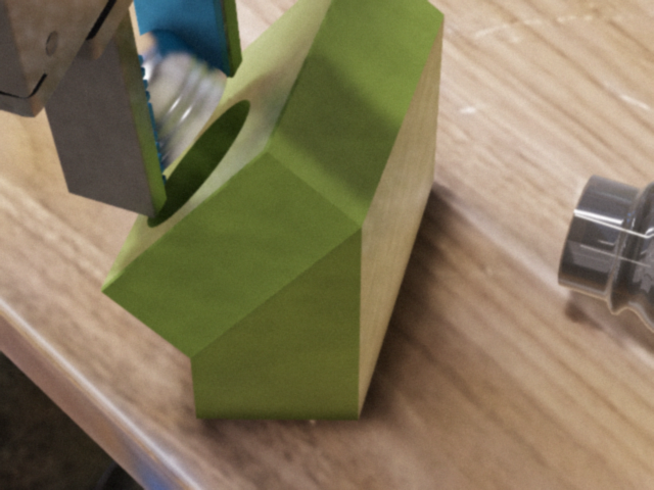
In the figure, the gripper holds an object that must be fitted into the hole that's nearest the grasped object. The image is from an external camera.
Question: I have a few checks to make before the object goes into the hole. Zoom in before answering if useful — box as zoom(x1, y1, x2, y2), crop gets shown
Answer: zoom(70, 30, 330, 290)
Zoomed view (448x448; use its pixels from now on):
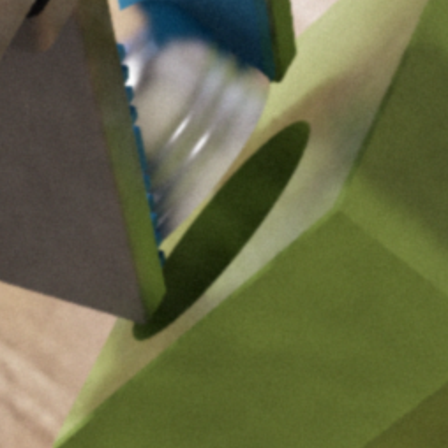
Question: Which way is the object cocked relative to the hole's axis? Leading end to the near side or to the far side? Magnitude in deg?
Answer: far side, 3 deg
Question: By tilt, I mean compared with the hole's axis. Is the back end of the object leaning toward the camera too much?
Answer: Yes
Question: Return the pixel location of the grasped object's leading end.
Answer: (188, 171)
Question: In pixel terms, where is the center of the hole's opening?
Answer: (220, 229)
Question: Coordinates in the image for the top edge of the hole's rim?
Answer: (306, 121)
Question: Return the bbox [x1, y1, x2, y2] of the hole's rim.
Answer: [132, 120, 309, 340]
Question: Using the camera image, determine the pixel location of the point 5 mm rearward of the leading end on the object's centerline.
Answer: (160, 149)
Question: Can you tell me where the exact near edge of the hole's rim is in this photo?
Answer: (243, 248)
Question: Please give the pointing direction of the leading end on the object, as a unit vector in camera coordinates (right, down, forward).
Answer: [0.73, 0.60, 0.32]
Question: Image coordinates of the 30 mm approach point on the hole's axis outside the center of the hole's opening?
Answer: (48, 95)
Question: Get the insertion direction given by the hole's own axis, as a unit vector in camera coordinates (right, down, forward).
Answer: [0.76, 0.60, 0.27]
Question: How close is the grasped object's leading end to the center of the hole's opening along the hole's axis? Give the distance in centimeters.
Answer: 0.89 cm
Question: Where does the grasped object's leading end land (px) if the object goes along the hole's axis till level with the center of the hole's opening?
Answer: (238, 211)
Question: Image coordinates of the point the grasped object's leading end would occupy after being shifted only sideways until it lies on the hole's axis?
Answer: (170, 190)
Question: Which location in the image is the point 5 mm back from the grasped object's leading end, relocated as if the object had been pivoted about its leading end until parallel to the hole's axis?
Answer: (159, 149)
